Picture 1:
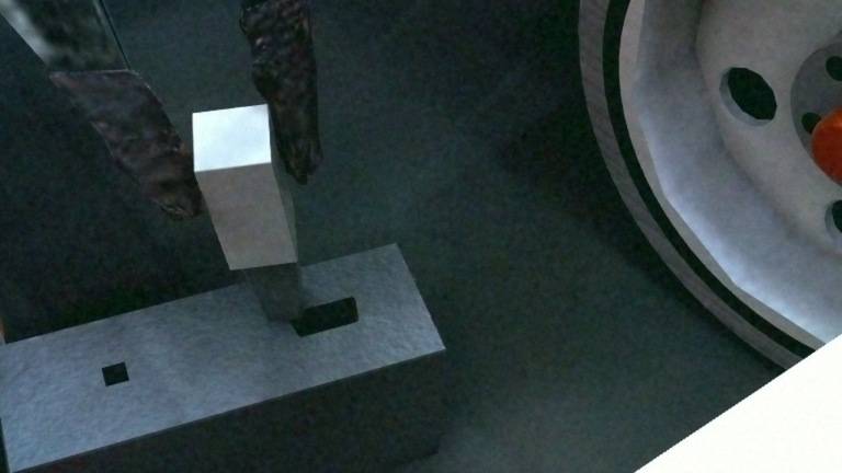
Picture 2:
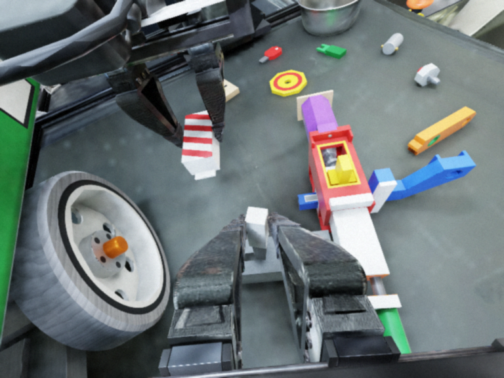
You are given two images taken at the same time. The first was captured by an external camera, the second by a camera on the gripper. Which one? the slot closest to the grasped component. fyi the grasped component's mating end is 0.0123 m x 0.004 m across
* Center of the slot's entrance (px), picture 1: (324, 317)
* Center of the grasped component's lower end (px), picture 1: (285, 313)
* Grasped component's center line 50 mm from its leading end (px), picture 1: (247, 188)
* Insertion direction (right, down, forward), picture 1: [-0.04, 0.64, 0.77]
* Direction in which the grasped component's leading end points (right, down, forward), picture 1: [0.04, 0.50, 0.87]
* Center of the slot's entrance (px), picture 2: (252, 256)
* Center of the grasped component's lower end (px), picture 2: (261, 257)
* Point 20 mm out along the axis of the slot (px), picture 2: (247, 250)
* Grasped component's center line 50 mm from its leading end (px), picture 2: (257, 228)
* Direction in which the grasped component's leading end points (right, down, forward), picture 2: [0.08, 0.64, 0.77]
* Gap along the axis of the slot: 2 mm
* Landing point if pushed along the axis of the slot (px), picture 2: (261, 257)
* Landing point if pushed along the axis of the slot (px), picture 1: (286, 319)
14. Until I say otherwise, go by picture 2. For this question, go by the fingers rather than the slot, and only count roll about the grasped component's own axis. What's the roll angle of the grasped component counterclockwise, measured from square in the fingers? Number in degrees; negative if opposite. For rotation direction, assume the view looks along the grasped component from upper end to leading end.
-15
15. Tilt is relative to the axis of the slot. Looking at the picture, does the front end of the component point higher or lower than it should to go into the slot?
lower
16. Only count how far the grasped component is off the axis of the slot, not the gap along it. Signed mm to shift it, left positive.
8 mm
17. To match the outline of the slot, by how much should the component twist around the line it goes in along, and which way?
Anticlockwise, 13°.
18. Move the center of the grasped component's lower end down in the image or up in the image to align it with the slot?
Up
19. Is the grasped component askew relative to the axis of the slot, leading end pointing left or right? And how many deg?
Left, 7 degrees
